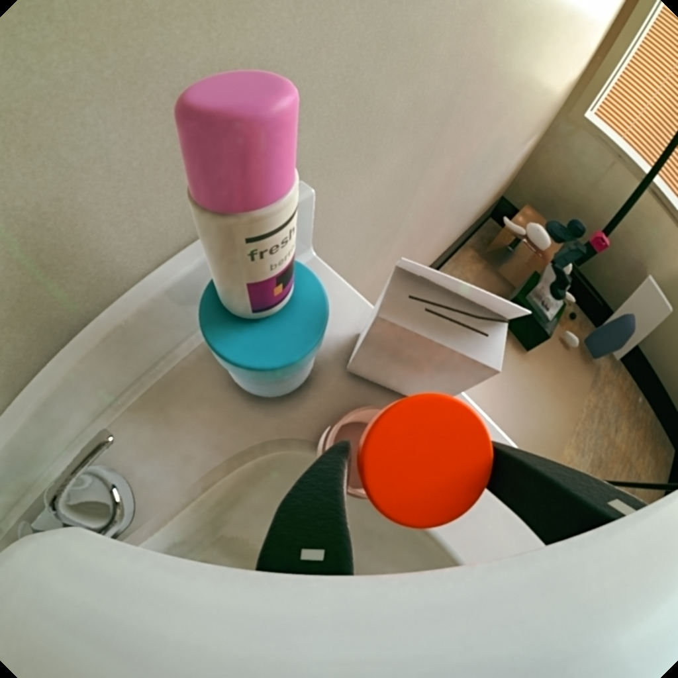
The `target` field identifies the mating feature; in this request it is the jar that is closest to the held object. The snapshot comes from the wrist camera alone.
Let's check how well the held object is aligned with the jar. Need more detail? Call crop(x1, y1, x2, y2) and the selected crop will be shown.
crop(260, 330, 480, 550)
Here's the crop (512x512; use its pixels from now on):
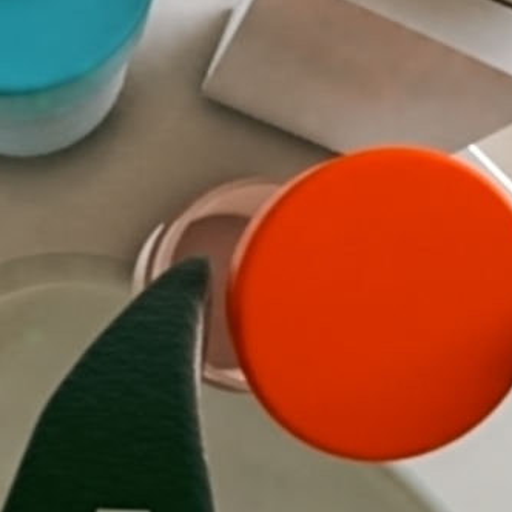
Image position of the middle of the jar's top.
(269, 283)
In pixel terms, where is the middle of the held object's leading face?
(371, 298)
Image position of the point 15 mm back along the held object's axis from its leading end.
(394, 307)
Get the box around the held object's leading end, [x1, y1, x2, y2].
[225, 154, 504, 437]
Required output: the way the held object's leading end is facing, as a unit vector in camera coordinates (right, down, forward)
[-0.01, 0.26, 0.97]
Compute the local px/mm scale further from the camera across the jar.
4.2
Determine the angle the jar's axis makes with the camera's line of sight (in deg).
15°
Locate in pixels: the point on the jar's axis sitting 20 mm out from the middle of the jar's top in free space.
(294, 277)
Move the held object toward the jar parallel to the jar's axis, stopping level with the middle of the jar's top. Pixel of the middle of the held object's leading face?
(314, 304)
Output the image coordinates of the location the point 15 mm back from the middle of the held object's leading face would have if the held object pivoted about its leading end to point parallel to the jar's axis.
(405, 294)
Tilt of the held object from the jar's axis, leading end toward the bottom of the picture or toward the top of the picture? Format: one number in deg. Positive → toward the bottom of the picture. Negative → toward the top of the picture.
-7
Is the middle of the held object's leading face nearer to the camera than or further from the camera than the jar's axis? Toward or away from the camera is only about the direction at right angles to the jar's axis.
Further
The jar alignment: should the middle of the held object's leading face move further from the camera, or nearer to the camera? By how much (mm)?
Nearer, 10 mm
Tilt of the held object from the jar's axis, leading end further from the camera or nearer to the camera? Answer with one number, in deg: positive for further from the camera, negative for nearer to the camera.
9
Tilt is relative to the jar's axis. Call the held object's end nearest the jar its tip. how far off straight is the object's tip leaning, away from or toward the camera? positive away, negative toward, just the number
+9°
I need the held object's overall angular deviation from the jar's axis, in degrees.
11°
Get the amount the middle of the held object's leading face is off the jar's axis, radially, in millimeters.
12 mm
